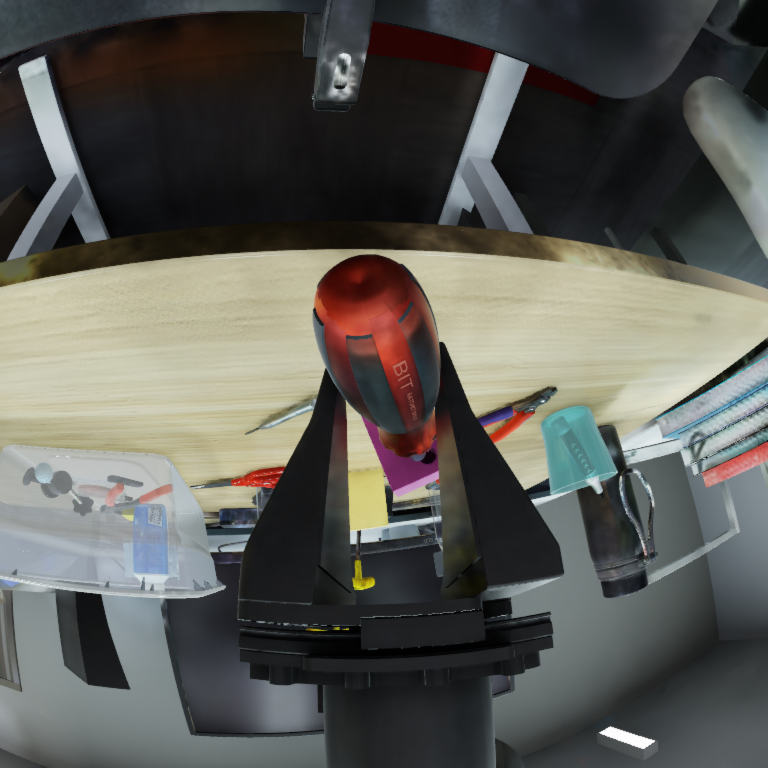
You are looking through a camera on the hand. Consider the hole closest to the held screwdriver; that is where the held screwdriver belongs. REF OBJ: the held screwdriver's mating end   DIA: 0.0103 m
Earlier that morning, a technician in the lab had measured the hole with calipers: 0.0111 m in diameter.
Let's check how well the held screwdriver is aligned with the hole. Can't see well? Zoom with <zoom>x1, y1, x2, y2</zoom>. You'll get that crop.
<zoom>380, 400, 480, 500</zoom>
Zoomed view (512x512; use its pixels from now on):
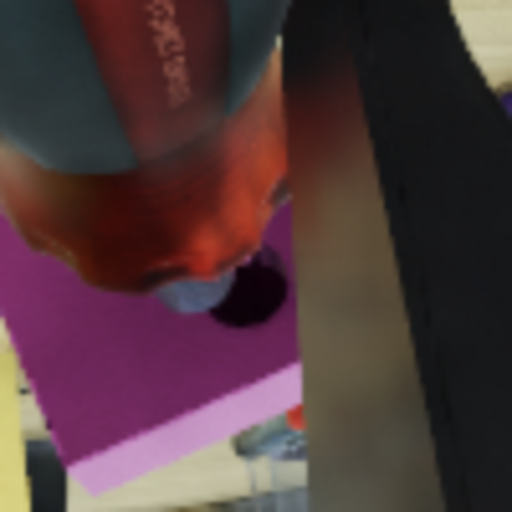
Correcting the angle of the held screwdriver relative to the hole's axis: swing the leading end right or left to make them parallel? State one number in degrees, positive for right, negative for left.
+1
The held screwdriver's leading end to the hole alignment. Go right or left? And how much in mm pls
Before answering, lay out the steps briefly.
Leading end at (190, 270), hole at (242, 282)
Gap along the axis ≈ 14.6 mm
Pushed straight in, it lands at (203, 300)
Its miss has a component of 42.8 px left
Scale that way ≈ 8.26 px/mm
Offset = 42.8 / 8.26 = 5.2 mm
Answer: 5.2 mm right
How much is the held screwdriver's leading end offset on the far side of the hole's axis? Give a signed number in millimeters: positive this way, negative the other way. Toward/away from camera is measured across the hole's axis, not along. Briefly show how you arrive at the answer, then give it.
Leading end at (190, 270), hole at (242, 282)
Gap along the axis ≈ 14.6 mm
Pushed straight in, it lands at (203, 300)
Its miss has a component of 2.5 px to the near side
Scale that way ≈ 7.92 px/mm
Offset = 2.5 / 7.92 = 0.3 mm
Answer: -0.3
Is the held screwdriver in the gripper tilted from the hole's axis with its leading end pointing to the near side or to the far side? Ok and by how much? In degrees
3° to the far side
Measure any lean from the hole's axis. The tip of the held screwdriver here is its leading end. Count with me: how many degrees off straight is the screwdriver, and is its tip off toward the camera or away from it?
3 degrees, away from the camera.
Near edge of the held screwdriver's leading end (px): (206, 311)
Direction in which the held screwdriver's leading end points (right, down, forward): [0.15, 0.39, 0.91]
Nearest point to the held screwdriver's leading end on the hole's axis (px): (231, 251)
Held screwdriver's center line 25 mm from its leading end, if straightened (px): (163, 208)
